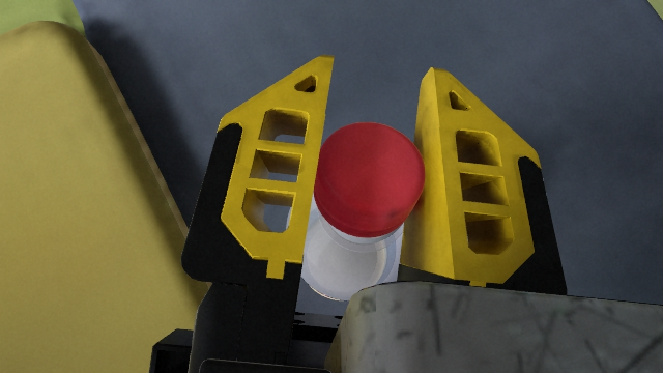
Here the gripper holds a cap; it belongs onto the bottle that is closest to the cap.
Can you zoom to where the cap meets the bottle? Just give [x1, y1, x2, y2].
[260, 90, 450, 280]
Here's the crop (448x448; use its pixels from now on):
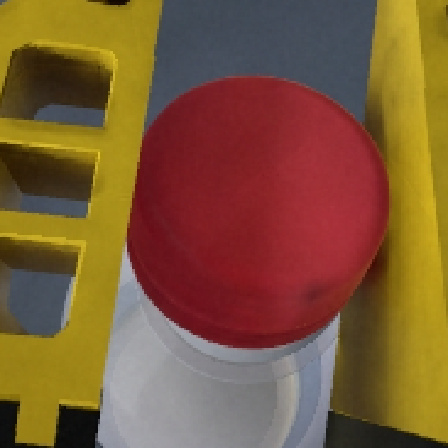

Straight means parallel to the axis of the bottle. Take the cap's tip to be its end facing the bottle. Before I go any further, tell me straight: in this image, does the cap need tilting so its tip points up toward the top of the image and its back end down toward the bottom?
Yes

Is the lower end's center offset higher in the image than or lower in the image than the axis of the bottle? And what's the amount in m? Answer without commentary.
higher, 0.0004 m

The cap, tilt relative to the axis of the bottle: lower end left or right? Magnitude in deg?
left, 5 deg

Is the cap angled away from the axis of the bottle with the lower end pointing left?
yes

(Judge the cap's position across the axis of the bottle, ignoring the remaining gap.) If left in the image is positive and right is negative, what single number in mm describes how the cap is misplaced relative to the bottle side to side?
+1.7 mm

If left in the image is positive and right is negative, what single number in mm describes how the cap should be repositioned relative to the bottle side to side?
-1.7 mm

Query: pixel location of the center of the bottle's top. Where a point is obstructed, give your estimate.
(253, 252)

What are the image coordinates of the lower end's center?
(244, 239)

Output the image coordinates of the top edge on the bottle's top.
(251, 152)

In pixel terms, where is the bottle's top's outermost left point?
(149, 252)

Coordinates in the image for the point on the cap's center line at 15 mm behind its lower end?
(264, 181)

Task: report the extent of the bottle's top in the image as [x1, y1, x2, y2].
[149, 154, 356, 355]

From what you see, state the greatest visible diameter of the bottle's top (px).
208 px

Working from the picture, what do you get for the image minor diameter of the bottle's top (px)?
200 px

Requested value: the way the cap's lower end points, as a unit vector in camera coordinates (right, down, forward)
[-0.10, 0.48, 0.87]

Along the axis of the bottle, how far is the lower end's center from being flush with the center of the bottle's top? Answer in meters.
Can't tell exactly when looking along the axis: probably 0.0020 to 0.0180 m. A look from the side would help.

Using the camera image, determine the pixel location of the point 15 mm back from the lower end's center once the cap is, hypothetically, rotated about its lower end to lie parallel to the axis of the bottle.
(254, 211)

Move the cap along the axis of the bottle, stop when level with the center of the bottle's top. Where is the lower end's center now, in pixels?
(240, 249)

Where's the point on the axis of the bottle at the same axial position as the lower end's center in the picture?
(257, 242)

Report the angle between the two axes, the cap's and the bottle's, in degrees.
16 deg
